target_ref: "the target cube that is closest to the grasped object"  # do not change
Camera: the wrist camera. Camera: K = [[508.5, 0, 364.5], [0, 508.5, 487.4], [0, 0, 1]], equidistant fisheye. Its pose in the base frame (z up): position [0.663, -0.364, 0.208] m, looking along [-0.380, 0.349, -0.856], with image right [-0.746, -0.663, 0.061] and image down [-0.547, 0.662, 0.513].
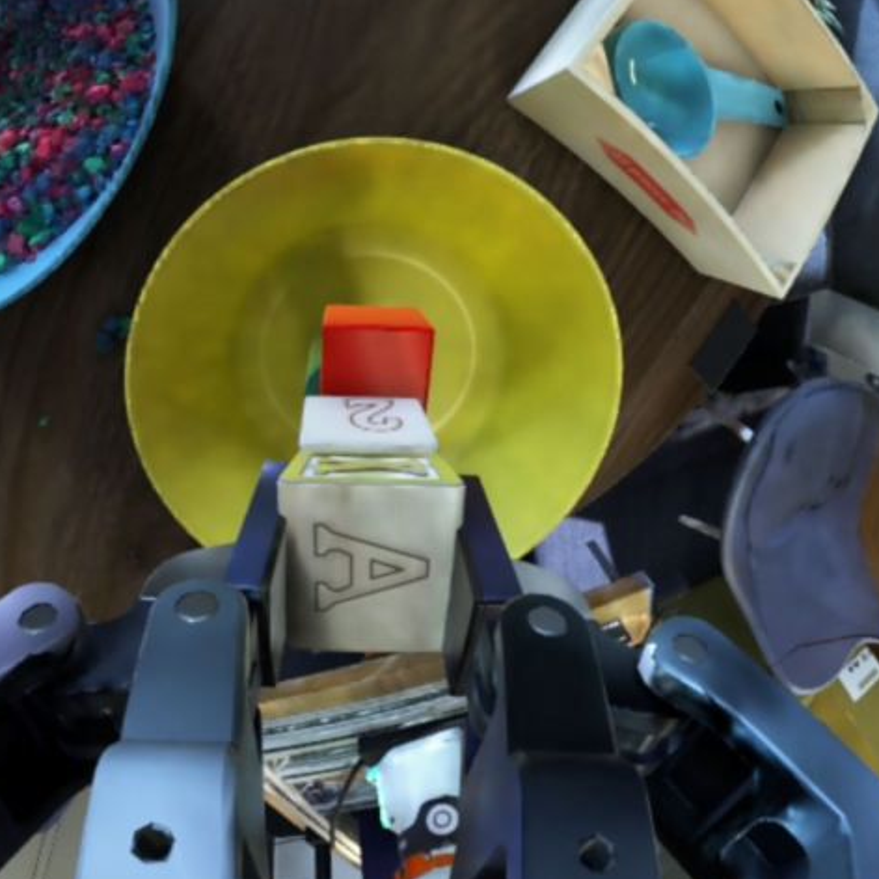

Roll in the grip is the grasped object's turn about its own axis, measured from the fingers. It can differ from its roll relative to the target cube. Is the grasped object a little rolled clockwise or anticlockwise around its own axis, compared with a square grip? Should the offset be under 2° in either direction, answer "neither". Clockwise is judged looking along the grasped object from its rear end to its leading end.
Anticlockwise

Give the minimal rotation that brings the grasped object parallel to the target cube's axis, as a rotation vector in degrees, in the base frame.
[-11, -14, 0]

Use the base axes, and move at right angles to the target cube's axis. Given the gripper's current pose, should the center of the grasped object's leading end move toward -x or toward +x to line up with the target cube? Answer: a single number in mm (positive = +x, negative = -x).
0.2

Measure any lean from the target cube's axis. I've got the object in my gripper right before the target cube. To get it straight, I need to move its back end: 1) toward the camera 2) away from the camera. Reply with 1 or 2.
2

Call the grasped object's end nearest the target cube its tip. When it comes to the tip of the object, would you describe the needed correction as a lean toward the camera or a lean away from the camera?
Toward
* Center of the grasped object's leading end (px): (367,520)
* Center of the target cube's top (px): (366,503)
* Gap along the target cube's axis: 6.2 mm
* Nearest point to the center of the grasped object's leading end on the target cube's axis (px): (367,519)
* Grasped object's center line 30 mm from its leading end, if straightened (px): (379,620)
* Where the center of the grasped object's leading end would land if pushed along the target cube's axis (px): (365,504)
